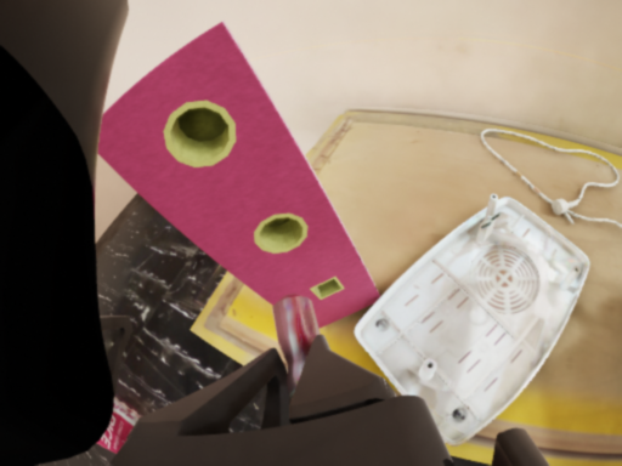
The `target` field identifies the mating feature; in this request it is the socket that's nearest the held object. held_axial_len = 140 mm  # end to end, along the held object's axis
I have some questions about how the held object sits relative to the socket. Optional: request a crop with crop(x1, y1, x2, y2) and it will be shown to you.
crop(180, 170, 370, 360)
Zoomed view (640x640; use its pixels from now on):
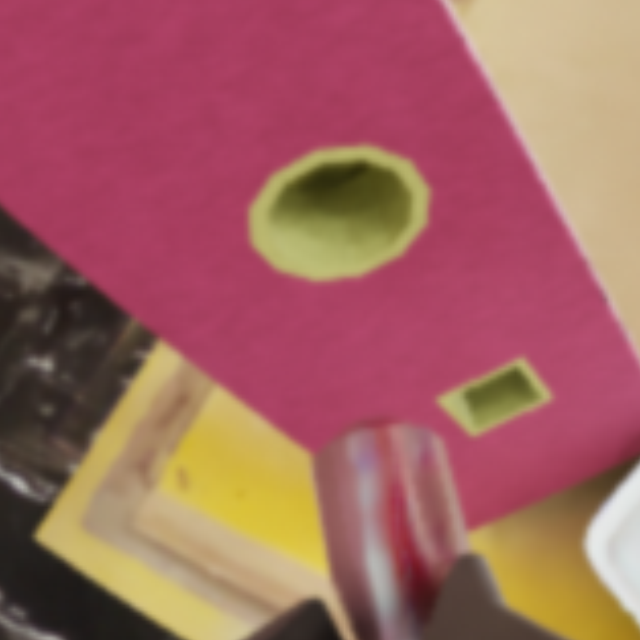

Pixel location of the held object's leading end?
(371, 434)

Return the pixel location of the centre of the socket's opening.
(340, 217)

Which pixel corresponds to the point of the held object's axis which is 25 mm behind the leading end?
(404, 585)

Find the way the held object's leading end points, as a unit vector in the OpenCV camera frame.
[-0.22, -0.75, 0.62]

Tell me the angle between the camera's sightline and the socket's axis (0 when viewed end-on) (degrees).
45°

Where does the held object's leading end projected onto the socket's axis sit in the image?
(387, 394)

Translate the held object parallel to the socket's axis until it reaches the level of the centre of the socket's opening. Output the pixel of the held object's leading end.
(328, 260)

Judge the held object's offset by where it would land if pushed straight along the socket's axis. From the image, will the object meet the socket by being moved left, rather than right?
No

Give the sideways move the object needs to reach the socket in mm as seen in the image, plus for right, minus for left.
+3.9 mm

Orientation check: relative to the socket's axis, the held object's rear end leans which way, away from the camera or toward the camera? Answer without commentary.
away

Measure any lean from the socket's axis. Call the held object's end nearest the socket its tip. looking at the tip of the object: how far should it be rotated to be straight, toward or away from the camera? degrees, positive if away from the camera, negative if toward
+5°

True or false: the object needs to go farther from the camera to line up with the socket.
False

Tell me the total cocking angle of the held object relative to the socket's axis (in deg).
5°
